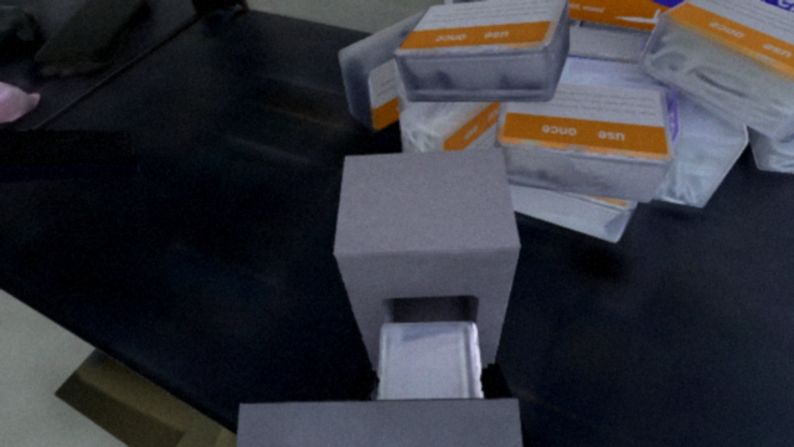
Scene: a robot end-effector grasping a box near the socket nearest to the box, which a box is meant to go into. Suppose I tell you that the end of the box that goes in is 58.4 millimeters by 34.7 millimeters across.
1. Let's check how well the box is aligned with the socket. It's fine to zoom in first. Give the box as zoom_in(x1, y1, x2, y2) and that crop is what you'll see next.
zoom_in(300, 220, 510, 430)
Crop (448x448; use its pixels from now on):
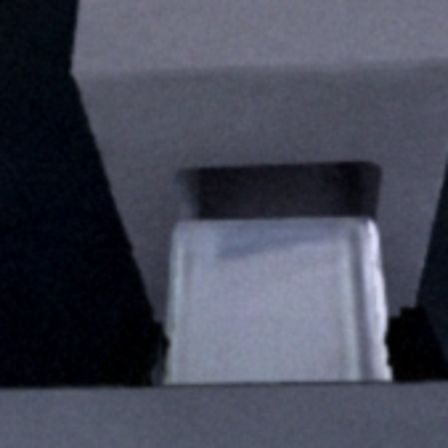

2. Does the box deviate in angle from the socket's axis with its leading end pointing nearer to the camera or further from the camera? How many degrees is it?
Further, 3°

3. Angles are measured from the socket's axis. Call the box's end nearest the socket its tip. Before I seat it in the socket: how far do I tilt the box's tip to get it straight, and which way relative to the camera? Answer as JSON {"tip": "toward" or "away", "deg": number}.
{"tip": "toward", "deg": 3}

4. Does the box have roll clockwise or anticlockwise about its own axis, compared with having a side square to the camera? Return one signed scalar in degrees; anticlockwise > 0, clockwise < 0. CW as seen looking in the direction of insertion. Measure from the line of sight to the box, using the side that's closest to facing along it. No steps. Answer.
2
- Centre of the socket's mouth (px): [279, 239]
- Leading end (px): [280, 282]
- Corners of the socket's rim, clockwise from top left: [168, 167], [383, 160], [366, 296], [199, 299]
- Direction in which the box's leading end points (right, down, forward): [0.02, -0.75, 0.66]
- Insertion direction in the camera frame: [0.01, -0.79, 0.62]
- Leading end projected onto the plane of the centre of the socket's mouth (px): [278, 234]
